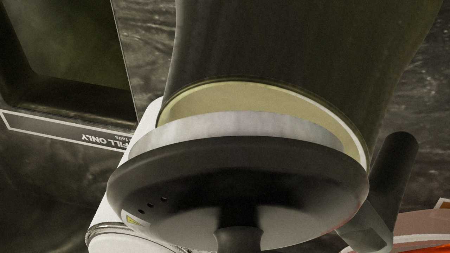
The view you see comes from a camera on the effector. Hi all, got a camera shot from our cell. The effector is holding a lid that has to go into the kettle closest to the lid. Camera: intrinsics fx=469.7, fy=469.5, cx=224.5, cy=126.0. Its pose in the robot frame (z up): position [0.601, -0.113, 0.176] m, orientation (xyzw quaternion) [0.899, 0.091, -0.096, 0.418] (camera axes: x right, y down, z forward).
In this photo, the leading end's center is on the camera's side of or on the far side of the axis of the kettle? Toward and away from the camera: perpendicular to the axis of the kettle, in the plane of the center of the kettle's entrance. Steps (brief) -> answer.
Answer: Leading end at [236, 164], kettle at [256, 159]
Gap along the axis ≈ 17.3 mm
Pushed straight in, it lands at [247, 124]
Its miss has a component of 30.9 px towards the camera
Scale that way ≈ 1.71 px/mm
Offset = 30.9 / 1.71 = 18.1 mm
So: Camera's side
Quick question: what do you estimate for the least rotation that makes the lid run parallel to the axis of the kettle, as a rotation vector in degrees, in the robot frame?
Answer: [-11, -16, 0]
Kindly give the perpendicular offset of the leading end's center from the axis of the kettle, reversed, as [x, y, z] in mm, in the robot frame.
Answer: [5.8, -18.3, 0.0]
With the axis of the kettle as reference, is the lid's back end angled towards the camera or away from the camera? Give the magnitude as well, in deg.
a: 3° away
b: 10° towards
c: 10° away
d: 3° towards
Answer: c
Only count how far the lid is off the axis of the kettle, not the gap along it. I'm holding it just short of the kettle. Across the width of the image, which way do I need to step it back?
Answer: To the right.
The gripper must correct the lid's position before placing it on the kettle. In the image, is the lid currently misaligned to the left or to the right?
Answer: To the left
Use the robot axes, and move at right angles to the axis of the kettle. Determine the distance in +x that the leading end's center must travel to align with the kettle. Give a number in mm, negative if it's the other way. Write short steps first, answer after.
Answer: Move right ≈ 6.5 mm, along [1.00, -0.04, 0.00]
Move away from the camera ≈ 18.1 mm, along [-0.04, -1.00, 0.00]
x: 6.5 × 1.0 + 18.1 × -0.04 = 5.8 mm
So: 5.8
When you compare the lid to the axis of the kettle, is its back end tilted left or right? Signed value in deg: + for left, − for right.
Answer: -17
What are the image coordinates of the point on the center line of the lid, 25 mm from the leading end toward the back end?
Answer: [238, 240]
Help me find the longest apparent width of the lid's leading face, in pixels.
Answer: 216 px
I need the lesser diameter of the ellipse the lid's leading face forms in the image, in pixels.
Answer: 90 px
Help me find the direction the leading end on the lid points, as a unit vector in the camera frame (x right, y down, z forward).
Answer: [-0.02, -0.88, 0.48]
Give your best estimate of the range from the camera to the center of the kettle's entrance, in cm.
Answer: 17.8 cm
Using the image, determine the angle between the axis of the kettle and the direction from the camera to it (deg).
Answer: 54°
